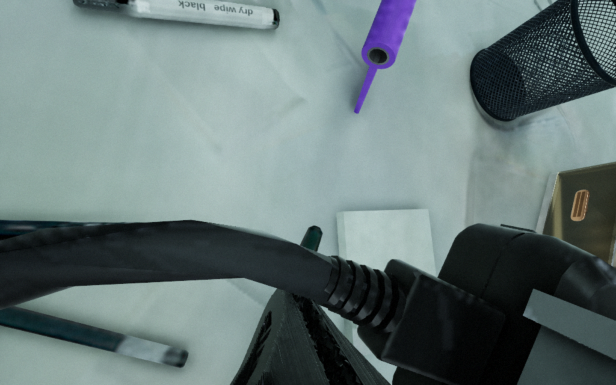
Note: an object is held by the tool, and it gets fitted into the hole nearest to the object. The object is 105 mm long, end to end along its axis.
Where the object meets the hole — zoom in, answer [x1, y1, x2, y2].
[170, 20, 460, 310]
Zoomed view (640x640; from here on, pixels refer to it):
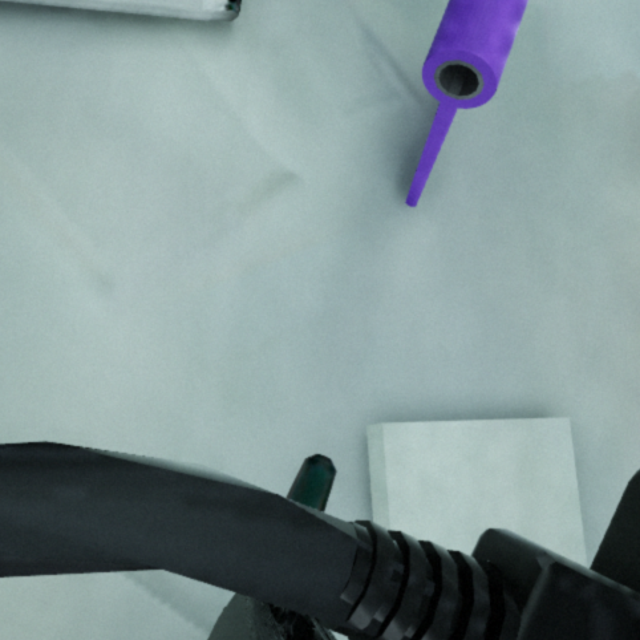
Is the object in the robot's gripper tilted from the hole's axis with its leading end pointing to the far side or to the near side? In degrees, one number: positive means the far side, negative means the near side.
1
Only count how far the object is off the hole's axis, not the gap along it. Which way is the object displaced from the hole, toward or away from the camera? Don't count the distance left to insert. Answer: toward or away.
away
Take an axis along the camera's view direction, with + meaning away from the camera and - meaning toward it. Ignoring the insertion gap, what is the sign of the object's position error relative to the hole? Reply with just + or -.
+
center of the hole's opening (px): (458, 80)
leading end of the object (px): (323, 457)
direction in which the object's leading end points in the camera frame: [0.36, -0.88, 0.30]
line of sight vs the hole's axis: 47°
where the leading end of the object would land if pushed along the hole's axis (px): (458, 97)
